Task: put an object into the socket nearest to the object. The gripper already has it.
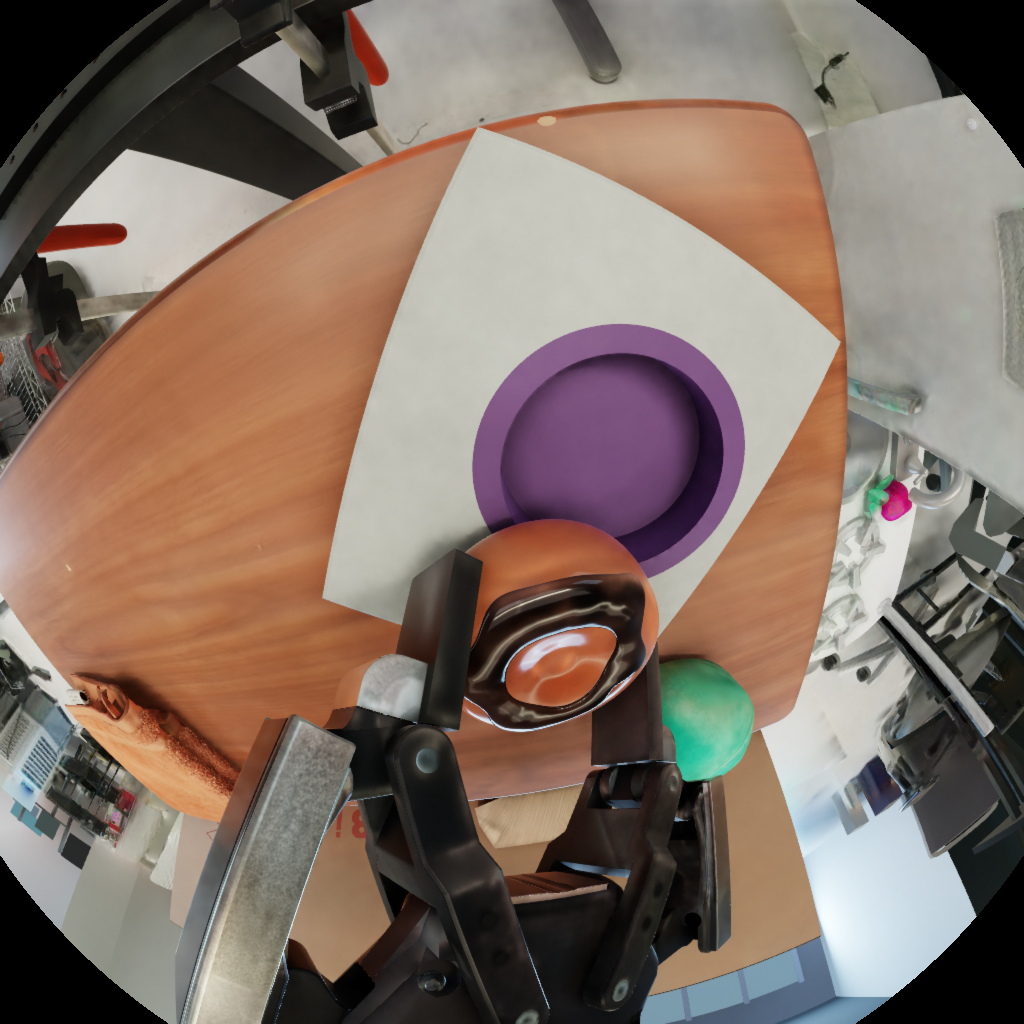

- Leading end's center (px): (533, 605)
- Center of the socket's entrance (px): (619, 472)
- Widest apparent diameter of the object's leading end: 201 px
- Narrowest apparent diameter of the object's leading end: 147 px
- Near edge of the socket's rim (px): (589, 357)
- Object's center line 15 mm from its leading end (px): (549, 642)
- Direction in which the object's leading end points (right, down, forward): [-0.23, -0.46, 0.86]
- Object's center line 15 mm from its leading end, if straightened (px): (538, 643)
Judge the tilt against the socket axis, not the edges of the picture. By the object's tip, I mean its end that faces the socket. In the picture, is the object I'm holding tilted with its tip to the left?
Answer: Yes
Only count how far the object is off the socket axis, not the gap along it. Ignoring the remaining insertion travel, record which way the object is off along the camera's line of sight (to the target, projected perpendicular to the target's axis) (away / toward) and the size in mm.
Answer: Away, 28.9 mm
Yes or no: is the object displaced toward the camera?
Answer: No
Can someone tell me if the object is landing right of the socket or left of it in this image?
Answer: It's landing left of it.
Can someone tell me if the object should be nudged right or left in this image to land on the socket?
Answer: It should be nudged right.
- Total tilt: 12 degrees
